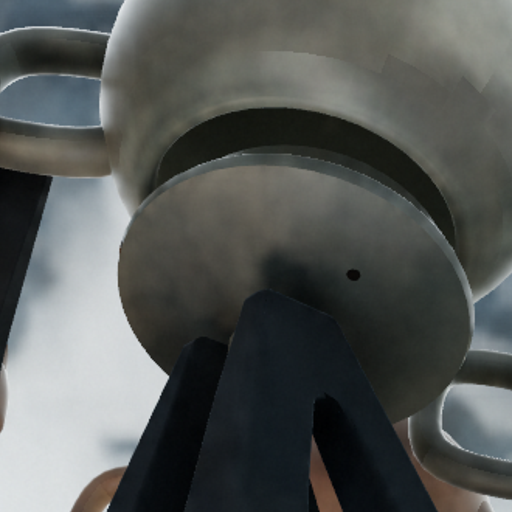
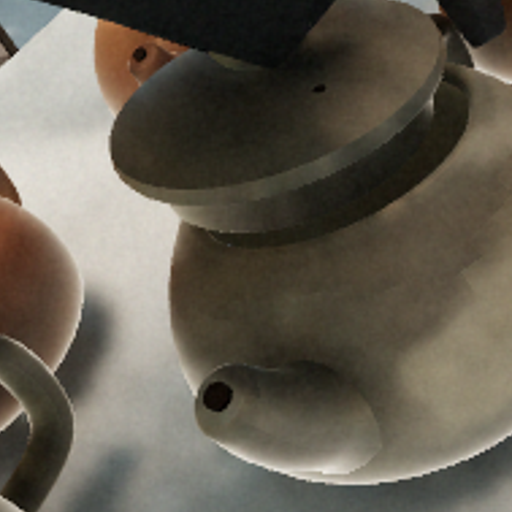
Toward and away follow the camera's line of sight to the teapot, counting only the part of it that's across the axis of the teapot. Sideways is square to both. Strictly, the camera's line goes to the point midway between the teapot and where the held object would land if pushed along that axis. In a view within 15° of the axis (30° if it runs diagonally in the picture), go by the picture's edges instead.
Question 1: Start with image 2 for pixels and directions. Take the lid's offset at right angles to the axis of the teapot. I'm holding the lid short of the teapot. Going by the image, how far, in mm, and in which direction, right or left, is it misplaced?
4.2 mm, left

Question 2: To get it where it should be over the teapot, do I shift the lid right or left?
right

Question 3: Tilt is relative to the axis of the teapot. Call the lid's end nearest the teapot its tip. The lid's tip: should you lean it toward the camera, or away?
toward

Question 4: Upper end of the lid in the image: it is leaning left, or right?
right

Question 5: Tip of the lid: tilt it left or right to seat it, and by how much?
Right by 5.0°
